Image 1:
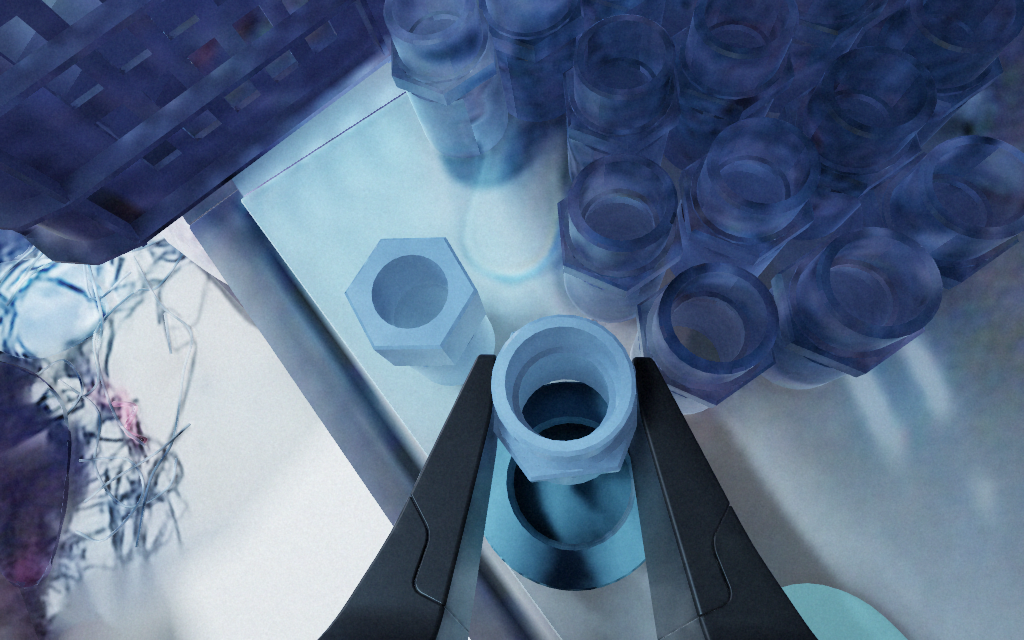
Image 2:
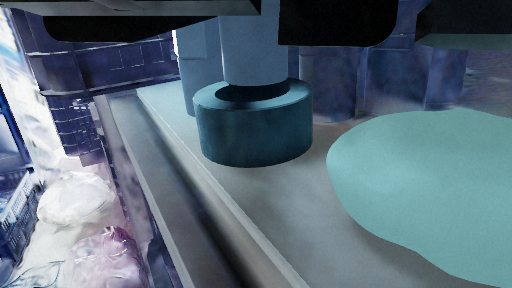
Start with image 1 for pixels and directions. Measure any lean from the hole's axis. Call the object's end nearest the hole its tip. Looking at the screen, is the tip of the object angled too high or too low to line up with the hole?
Too low
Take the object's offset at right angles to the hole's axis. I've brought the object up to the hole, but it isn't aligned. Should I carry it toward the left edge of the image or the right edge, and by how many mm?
The right edge, 0.8 mm
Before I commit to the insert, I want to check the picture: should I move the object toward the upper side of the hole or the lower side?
Move it toward the lower side in the picture.
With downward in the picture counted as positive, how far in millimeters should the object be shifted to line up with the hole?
+14.5 mm
